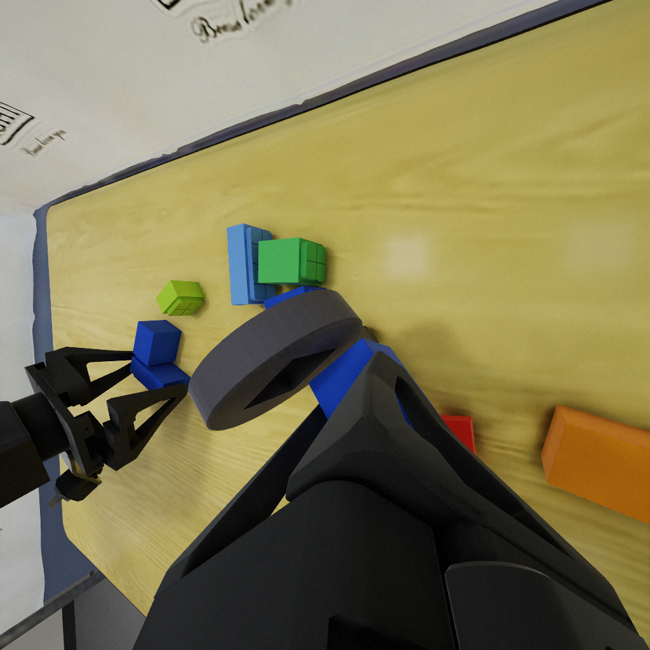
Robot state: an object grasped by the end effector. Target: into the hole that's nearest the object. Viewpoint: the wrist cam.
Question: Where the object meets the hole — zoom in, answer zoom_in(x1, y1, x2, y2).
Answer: zoom_in(180, 260, 490, 570)
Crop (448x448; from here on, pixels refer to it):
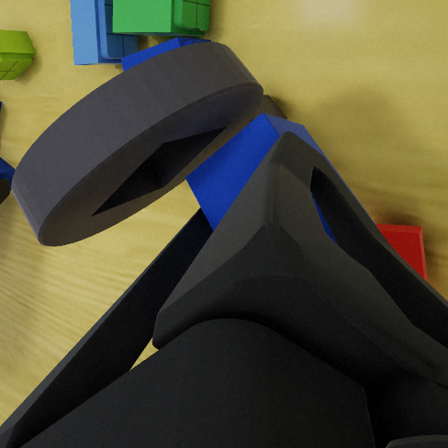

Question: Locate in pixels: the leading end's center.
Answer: [247, 149]

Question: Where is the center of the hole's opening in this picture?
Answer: [162, 169]

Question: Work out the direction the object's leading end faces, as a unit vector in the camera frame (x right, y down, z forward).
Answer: [-0.47, -0.75, 0.46]

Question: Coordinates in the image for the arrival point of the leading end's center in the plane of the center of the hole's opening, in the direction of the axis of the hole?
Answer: [226, 122]

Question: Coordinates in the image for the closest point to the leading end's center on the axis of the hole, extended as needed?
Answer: [182, 197]

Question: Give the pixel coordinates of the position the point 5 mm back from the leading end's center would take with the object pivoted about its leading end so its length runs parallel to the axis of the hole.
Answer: [256, 162]

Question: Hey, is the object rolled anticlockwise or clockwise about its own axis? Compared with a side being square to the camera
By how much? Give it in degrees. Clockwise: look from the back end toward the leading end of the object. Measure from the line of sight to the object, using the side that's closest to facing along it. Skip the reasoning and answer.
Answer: anticlockwise, 21.0°

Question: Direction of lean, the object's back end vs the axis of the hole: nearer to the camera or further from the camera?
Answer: nearer

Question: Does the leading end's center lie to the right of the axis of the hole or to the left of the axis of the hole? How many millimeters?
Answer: right, 25 mm

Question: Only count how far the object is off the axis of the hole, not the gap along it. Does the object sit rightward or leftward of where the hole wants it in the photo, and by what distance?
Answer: Rightward, 25 mm

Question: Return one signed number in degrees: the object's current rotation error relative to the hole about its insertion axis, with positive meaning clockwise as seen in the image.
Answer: 7.4

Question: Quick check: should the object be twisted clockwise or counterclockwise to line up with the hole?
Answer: counterclockwise

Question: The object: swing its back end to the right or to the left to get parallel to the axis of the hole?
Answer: right

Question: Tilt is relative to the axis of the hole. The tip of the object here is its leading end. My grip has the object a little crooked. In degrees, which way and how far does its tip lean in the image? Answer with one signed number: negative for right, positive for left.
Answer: -5.8°
